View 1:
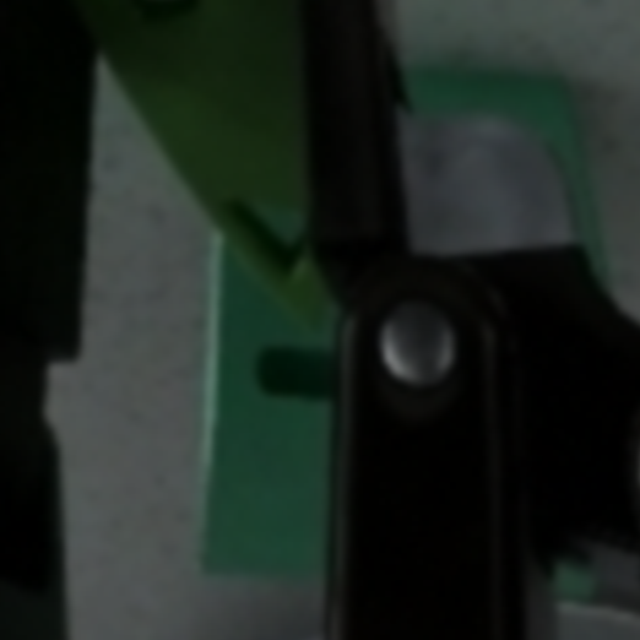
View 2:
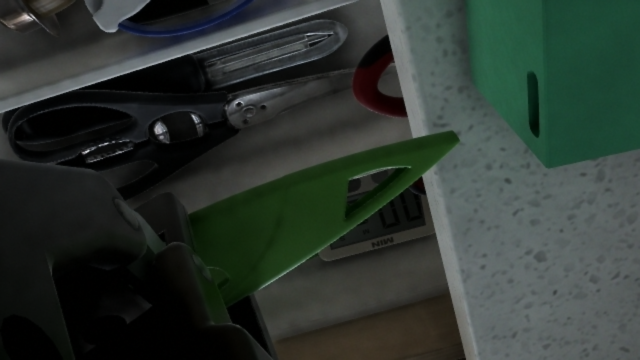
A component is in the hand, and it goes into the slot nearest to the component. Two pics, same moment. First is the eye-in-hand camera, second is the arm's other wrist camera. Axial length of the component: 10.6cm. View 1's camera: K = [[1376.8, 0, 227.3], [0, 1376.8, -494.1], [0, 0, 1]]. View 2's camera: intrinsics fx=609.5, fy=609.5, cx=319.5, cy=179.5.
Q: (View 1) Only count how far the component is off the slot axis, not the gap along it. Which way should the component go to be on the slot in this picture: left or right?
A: right
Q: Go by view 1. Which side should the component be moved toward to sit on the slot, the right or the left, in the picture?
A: right
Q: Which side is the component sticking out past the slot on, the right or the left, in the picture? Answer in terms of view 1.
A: left
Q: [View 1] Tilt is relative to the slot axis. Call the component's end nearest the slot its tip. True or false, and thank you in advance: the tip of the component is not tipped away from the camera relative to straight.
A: False
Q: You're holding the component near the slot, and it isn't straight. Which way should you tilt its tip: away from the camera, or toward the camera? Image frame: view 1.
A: toward
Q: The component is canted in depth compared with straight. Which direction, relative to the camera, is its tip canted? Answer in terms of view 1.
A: Away from the camera
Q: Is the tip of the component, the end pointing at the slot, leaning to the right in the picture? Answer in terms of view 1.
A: Yes
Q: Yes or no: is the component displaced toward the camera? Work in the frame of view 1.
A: Yes
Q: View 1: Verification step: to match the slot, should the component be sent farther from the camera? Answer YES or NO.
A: YES
